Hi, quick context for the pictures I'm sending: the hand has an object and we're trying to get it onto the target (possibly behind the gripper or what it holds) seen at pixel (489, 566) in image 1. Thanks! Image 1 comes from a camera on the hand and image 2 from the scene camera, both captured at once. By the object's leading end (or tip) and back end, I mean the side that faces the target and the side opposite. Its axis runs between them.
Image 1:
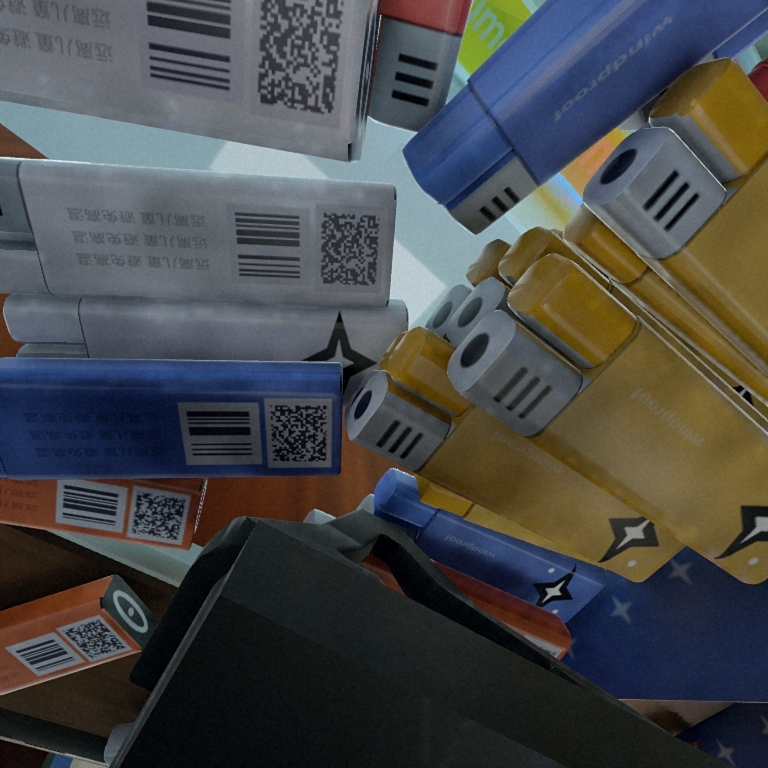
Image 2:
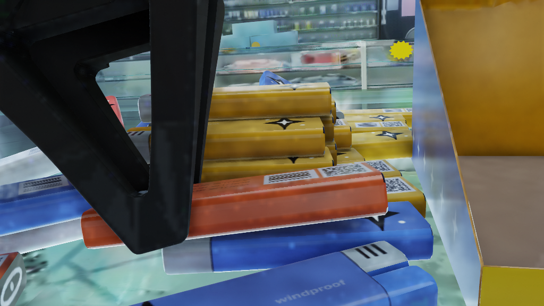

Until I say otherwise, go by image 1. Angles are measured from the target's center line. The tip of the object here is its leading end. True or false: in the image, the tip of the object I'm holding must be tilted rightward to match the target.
True
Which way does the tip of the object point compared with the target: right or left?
Left
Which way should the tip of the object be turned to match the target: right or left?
Right
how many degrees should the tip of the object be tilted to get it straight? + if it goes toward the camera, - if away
+9°
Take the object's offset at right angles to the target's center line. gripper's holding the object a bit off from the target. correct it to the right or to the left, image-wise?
to the right
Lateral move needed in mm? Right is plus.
21 mm
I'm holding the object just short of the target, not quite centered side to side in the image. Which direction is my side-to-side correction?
Rightward.
